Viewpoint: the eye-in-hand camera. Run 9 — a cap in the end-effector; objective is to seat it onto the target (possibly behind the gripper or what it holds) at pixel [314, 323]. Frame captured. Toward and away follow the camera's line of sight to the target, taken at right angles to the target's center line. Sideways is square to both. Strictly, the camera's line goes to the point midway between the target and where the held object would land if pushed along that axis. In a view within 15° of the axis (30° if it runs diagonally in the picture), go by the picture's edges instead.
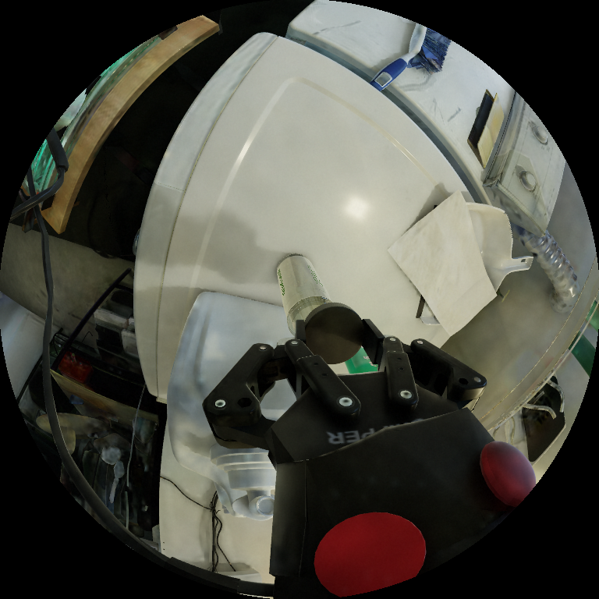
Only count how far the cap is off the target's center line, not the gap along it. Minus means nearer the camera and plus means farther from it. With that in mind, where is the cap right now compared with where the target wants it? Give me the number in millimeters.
+4.8 mm
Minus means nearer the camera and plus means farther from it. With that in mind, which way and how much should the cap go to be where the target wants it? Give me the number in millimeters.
-4.8 mm
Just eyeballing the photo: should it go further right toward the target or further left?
It should go further left.
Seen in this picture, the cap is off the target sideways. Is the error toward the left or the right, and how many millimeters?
Toward the right, 11.6 mm
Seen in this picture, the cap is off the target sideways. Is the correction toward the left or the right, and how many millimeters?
Toward the left, 11.6 mm
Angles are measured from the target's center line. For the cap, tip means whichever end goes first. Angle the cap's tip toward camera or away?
toward
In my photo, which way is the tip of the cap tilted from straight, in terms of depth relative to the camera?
Away from the camera
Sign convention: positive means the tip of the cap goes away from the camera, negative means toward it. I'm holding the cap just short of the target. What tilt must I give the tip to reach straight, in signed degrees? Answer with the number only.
-23
